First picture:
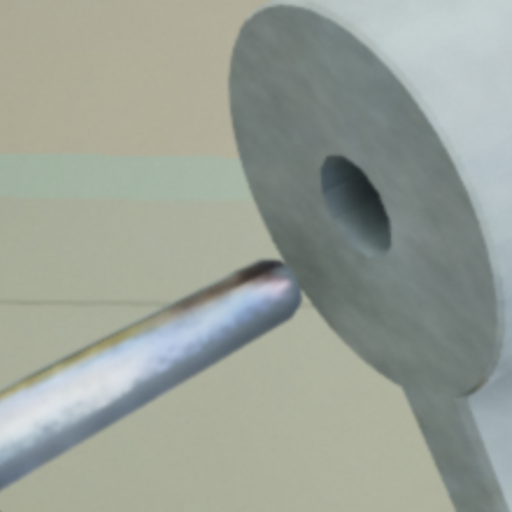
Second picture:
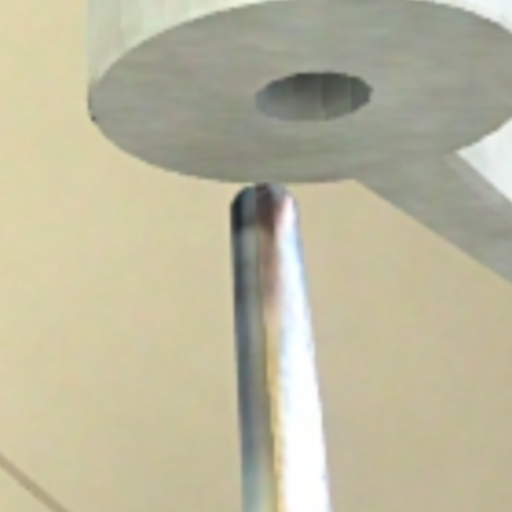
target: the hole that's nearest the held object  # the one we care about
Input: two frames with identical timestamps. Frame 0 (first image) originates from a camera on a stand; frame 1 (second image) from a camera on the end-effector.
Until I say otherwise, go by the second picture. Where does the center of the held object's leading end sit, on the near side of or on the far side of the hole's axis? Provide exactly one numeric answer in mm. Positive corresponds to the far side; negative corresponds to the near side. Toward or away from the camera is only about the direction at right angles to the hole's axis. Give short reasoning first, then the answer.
The second picture: leading end at (262, 189), hole at (312, 97)
The first picture: leading end at (290, 280), hole at (355, 207)
Let g be the gap along the axis, d the offset away from the second picture's camera, and s the offset to the right in the second picture
s ≈ -5.8 mm
In the second picture it looks 8.9 mm out along the axis: 0.91 g + 0.42 d + 0.01 s = 8.9
In the first picture it looks 3.6 mm across the axis (down is positive): 0.78 d + 0.63 s = 3.6
Solving: g = 5.6 mm, d = 9.3 mm
Final answer: 9.3
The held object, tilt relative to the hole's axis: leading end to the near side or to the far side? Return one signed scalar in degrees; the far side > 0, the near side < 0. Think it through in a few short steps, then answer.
Leading end at (262, 189)
20 mm back along its center line: (276, 377)
If it were straight, that would be at (275, 377)
The difference has a component of 0.0 px to the near side
At about 3.21 px/mm, that's 0.0 / 3.21 = 0.0 mm
Its back end leans asin(0.0 / 20) = 0° that way
Final answer: 0
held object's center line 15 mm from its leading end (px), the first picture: (168, 347)
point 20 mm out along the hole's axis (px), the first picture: (189, 294)
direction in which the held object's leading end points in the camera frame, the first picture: [0.73, -0.42, 0.54]
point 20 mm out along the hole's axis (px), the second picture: (328, 287)
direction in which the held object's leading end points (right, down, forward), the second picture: [-0.04, -0.92, 0.39]
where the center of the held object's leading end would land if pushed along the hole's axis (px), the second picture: (258, 139)
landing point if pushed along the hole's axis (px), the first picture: (332, 257)
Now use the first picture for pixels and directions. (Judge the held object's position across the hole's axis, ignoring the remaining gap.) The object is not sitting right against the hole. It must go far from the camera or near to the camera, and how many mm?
Near to the camera, by 10.3 mm.
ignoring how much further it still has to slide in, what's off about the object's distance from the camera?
it's too far
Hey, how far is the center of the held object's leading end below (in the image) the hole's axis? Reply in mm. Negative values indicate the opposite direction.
3.5
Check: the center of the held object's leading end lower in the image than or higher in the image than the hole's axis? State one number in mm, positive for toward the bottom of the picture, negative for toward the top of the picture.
3.5
